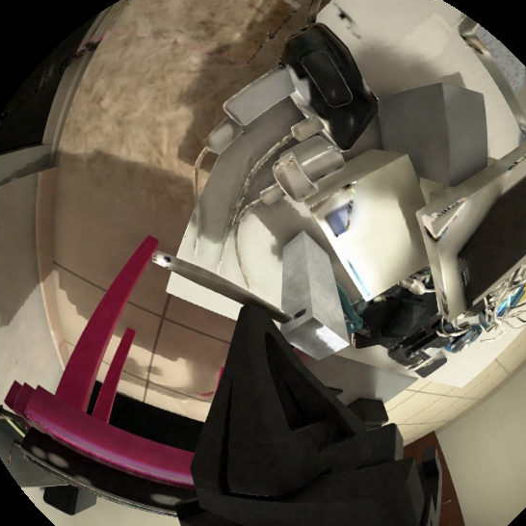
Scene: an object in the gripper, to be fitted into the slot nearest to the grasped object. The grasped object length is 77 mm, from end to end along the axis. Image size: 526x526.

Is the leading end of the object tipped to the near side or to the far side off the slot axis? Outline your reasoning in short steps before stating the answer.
If it were straight, the object would be seen about 57° from end-on
It's seen about 53° from end-on
Its back end leans 57 - 53 = 4° to the near side, so its leading end points to the far side
So: Far side
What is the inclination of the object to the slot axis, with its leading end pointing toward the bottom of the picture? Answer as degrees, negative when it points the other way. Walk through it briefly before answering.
Leading end at (289, 320)
50 mm back along its center line: (206, 281)
If it were straight, that would be at (213, 267)
The difference has a component of 14.7 px toward the bottom of the picture
At about 2.21 px/mm, that's 14.7 / 2.21 = 6.7 mm
Its back end leans asin(6.7 / 50) = 8° that way, so its leading end points toward the top of the picture
So: -8
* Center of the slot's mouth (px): (299, 314)
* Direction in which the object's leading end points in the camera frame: [0.74, 0.42, 0.52]
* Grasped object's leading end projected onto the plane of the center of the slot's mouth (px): (291, 322)
